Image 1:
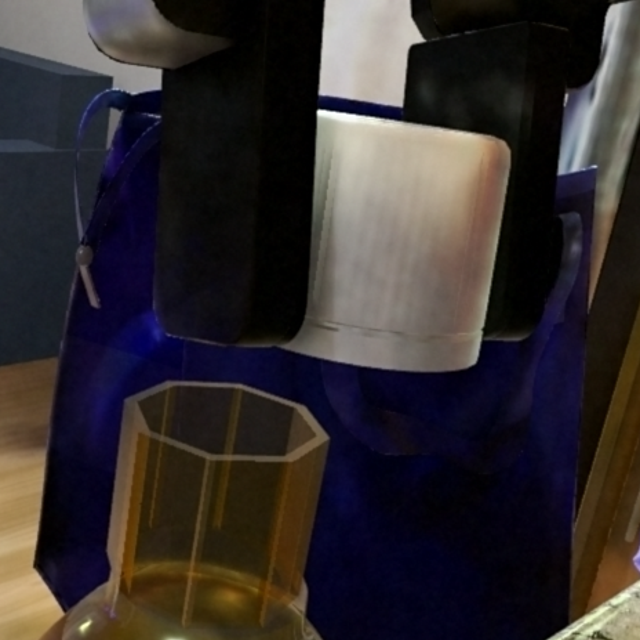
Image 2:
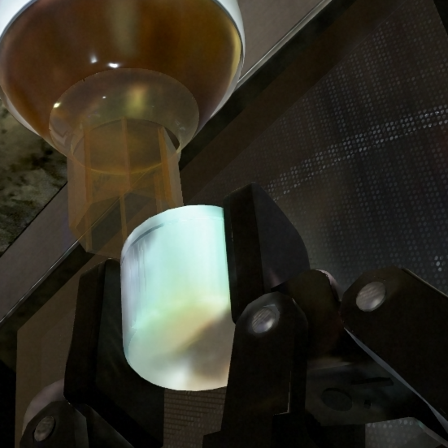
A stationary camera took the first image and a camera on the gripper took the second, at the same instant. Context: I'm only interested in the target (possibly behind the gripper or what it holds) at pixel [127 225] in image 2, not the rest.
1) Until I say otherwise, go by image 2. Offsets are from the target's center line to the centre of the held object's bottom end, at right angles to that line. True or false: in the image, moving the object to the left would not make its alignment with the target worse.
True
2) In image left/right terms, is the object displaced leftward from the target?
No
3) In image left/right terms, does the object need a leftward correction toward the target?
Yes
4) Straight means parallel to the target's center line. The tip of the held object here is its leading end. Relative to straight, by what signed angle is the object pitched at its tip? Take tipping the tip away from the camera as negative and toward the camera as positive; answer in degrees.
-5°
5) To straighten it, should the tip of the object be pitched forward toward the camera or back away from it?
The tip should be pitched forward toward the camera.
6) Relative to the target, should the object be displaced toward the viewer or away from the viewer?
Away from the viewer
